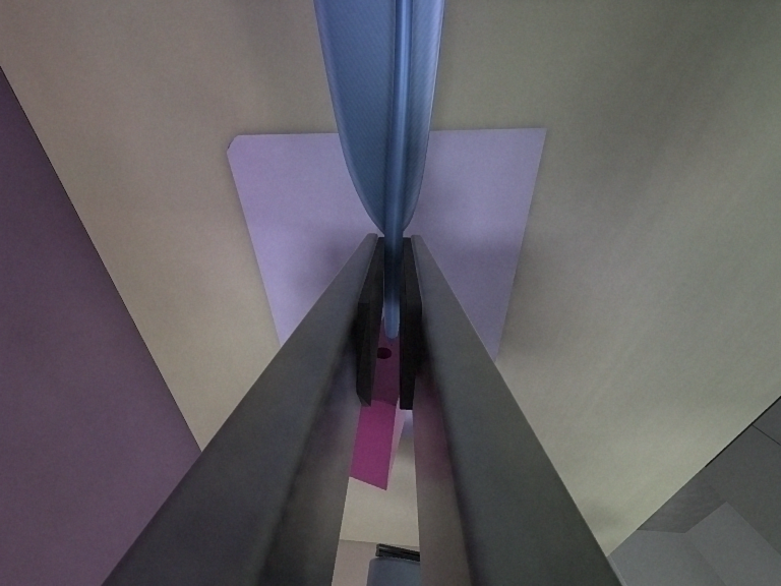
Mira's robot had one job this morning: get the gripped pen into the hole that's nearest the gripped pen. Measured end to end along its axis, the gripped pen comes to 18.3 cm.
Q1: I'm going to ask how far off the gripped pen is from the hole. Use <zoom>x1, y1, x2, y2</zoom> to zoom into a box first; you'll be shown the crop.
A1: <zoom>340, 270, 450, 380</zoom>
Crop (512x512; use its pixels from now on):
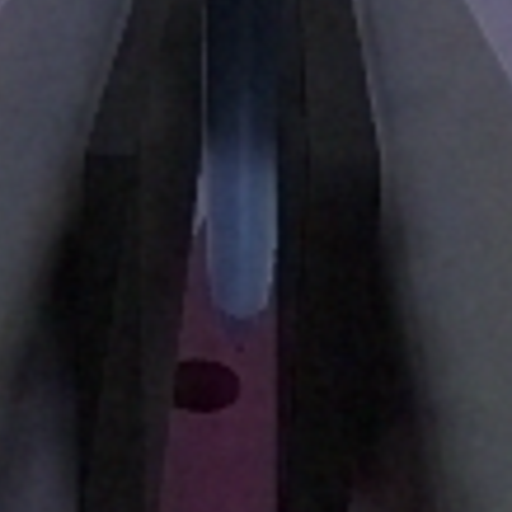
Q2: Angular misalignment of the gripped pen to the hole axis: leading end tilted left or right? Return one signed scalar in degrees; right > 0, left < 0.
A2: 4
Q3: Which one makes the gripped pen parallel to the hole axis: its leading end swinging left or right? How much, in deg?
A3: Left, 4°
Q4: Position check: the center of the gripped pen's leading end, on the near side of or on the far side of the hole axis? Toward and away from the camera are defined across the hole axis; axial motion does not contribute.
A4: Far side
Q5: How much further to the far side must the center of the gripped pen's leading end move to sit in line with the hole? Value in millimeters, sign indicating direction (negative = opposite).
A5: -2.8
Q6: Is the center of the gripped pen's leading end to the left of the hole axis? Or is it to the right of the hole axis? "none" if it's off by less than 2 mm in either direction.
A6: Right
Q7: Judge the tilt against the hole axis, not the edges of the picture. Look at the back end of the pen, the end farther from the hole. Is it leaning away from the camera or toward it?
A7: Toward it
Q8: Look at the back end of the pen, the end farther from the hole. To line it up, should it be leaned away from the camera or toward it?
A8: Away
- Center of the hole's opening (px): (199, 384)
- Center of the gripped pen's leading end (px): (238, 352)
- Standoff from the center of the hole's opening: 2.6 mm
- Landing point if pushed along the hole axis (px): (236, 371)
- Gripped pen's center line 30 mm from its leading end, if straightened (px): (260, 105)
